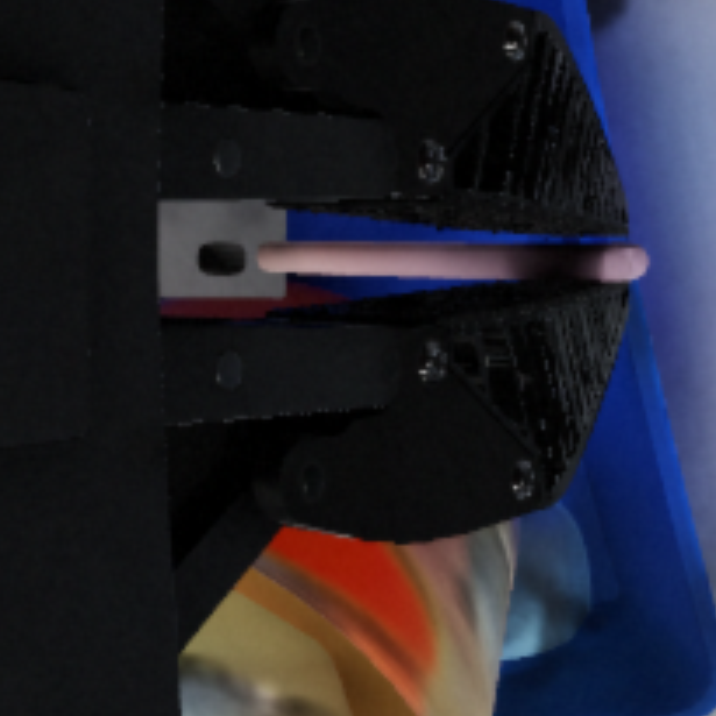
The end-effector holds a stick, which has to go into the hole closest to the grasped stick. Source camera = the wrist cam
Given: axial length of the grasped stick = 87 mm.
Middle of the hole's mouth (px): [222, 258]
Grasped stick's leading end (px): [276, 256]
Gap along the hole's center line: 1.46 cm
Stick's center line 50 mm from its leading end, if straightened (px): [466, 268]
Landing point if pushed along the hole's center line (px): [230, 253]
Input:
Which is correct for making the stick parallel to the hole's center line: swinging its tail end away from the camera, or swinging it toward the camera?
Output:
Away
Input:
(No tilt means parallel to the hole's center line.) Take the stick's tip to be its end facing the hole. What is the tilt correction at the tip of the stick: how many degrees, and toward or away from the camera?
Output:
3° toward the camera
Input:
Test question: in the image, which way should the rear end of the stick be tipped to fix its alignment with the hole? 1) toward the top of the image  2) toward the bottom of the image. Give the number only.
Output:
2
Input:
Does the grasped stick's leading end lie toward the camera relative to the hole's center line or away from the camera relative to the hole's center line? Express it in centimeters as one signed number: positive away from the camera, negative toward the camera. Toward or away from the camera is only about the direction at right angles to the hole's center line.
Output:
0.21
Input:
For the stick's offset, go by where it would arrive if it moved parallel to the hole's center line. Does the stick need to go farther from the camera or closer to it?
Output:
Closer to the camera, by 2.1 mm.
